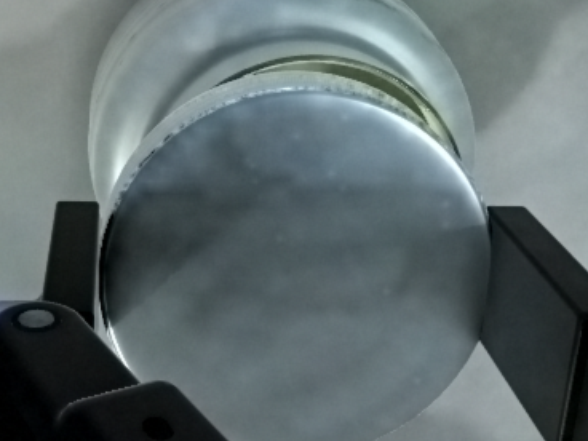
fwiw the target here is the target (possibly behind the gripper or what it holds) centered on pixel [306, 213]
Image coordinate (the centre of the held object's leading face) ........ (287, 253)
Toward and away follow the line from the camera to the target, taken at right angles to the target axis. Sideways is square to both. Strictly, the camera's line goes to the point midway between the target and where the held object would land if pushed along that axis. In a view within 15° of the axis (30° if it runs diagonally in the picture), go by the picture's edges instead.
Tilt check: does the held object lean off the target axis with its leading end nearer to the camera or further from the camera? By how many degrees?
Further, 4°
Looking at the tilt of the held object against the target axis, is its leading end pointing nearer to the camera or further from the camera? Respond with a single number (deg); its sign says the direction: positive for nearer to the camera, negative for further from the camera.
-4
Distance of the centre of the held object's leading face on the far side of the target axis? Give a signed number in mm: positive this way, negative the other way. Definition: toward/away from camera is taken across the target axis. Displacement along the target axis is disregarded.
0.2
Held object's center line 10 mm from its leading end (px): (296, 276)
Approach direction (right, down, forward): [-0.04, -0.31, 0.95]
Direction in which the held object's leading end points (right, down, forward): [-0.02, -0.25, 0.97]
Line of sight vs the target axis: 25°
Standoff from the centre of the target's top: 11.6 mm
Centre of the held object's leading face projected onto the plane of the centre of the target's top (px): (277, 226)
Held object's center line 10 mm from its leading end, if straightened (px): (297, 280)
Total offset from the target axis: 5.7 mm
